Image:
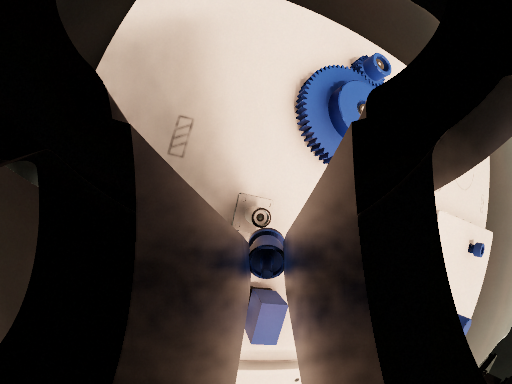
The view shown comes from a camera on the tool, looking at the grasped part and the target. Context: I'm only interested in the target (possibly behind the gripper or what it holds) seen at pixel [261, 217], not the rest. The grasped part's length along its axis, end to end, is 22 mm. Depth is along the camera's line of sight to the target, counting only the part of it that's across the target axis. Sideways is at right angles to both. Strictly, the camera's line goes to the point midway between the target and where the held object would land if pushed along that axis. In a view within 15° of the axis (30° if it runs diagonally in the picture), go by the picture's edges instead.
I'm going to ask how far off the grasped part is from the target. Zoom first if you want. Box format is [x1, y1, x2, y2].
[230, 180, 340, 290]
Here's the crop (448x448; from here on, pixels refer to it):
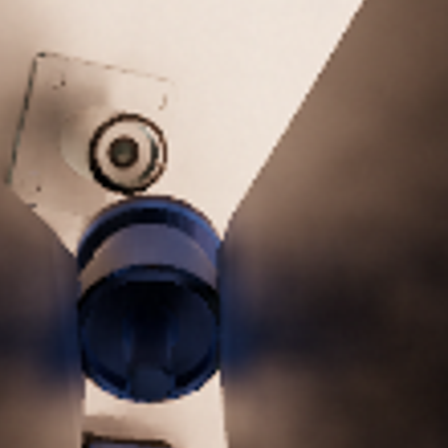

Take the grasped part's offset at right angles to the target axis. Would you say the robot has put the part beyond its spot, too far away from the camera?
Yes

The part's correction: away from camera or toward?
Toward the camera.

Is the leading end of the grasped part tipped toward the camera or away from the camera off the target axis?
away

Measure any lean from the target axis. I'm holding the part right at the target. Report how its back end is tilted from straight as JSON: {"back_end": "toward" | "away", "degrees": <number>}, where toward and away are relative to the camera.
{"back_end": "toward", "degrees": 8}
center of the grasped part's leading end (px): (149, 261)
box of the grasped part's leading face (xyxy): [74, 191, 224, 326]
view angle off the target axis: 16°
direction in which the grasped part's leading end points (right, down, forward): [0.04, -0.21, 0.98]
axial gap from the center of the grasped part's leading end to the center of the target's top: 5.2 mm
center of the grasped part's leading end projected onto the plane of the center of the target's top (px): (135, 251)
